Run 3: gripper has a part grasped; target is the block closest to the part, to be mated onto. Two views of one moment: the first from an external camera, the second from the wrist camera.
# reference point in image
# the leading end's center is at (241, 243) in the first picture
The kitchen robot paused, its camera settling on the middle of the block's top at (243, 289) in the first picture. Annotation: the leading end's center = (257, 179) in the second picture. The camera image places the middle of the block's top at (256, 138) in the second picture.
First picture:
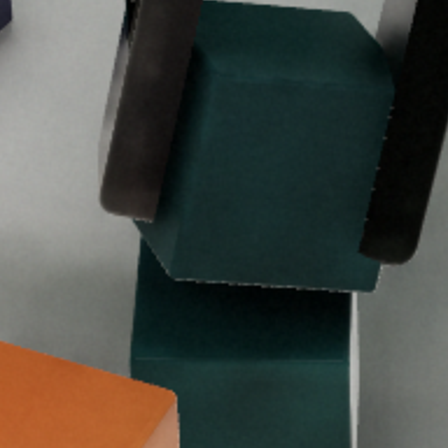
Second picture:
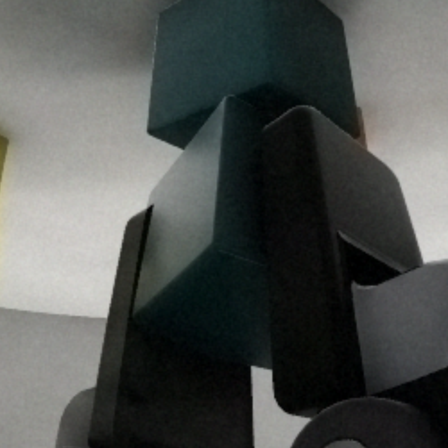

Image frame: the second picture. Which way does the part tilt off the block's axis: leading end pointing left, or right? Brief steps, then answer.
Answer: Leading end at (257, 179)
20 mm back along its center line: (256, 288)
If it were straight, that would be at (262, 306)
The difference has a component of 4.7 px left
At about 7.48 px/mm, that's 4.7 / 7.48 = 0.6 mm
Its back end leans asin(0.6 / 20) = 2° that way, so its leading end points right
=> Right

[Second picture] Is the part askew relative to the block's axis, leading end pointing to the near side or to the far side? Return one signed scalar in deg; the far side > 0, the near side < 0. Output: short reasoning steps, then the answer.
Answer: If it were straight, the part would be seen about 70° from end-on
It's seen about 47° from end-on
Its back end leans 70 - 47 = 23° to the near side, so its leading end points to the far side
=> +23

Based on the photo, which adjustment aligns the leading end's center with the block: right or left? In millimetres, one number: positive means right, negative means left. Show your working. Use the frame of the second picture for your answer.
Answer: Leading end at (257, 179), block at (256, 138)
Gap along the axis ≈ 7.1 mm
Pushed straight on, it lands at (255, 138)
Its miss has a component of 0.3 px left
Scale that way ≈ 6.2 px/mm
Offset = 0.3 / 6.2 = 0.0 mm
=> 0.0

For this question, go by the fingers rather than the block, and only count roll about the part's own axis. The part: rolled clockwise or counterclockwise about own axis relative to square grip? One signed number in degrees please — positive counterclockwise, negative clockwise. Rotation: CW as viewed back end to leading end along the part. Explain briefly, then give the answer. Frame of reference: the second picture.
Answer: Across its leading end, its midline runs from (184, 146) to (322, 207)
Square in the fingers, that would run from (197, 134) to (309, 216)
So it's rolled about 15° counterclockwise
=> +15

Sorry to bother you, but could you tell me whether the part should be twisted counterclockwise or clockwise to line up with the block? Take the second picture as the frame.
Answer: Clockwise

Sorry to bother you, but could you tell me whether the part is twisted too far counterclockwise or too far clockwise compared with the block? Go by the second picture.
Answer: Counterclockwise

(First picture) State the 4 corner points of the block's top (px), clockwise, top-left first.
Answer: (140, 218), (356, 219), (351, 363), (126, 362)

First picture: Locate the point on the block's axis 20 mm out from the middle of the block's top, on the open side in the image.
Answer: (238, 159)

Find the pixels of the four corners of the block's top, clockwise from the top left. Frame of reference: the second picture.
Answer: (142, 134), (271, 80), (364, 138), (245, 178)

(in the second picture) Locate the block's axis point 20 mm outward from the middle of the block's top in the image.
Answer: (260, 259)

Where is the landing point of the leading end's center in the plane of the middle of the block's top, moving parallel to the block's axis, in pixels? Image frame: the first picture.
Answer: (243, 289)
